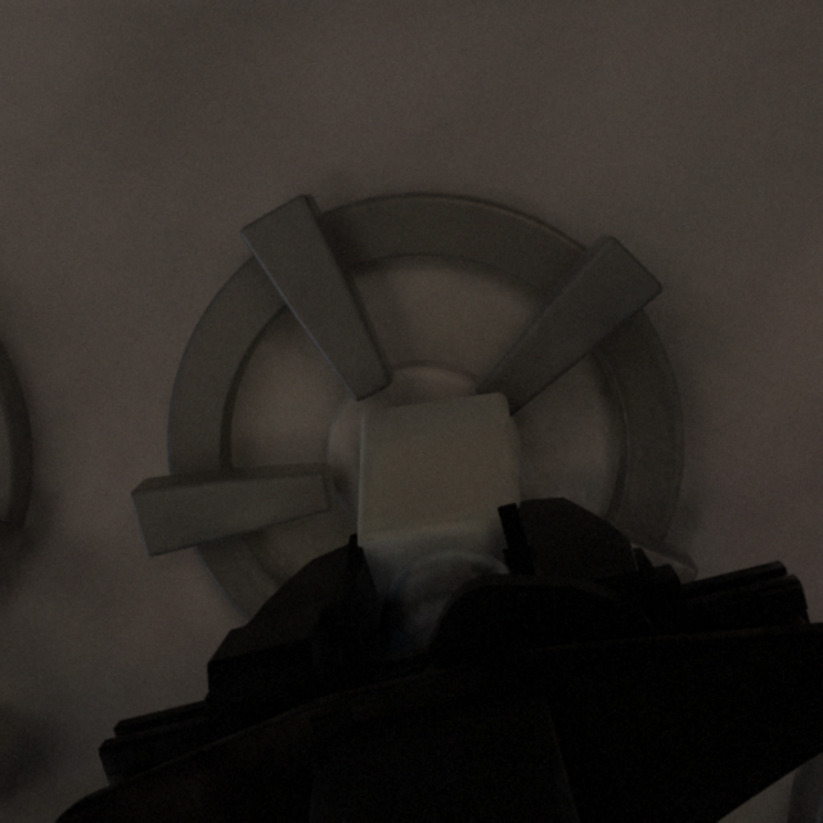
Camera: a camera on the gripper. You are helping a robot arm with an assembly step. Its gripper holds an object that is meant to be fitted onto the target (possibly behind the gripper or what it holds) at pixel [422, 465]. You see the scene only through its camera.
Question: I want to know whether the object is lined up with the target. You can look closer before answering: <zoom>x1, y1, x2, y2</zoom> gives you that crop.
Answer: <zoom>310, 310, 710, 710</zoom>
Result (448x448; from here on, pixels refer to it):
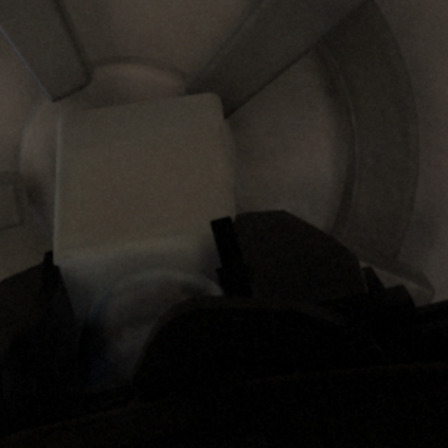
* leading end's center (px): [149, 175]
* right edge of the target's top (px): [206, 179]
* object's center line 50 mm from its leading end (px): [156, 307]
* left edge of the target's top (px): [45, 168]
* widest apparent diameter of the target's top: 161 px
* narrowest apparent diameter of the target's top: 151 px
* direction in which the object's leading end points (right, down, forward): [0.01, -0.37, 0.93]
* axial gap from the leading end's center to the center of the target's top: 0.0125 m
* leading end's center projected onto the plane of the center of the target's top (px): [149, 158]
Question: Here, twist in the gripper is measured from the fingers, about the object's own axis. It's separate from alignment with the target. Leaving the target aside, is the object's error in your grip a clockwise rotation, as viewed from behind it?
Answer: Yes
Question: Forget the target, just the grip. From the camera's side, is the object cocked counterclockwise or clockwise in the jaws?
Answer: clockwise
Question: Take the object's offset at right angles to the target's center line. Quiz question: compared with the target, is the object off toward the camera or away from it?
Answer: Toward it
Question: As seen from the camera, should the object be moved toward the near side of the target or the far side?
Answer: far
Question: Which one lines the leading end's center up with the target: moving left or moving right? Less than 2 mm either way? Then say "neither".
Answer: left
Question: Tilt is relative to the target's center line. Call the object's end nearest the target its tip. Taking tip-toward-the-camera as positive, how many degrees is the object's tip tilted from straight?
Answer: 7.9 degrees
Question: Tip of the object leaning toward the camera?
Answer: Yes
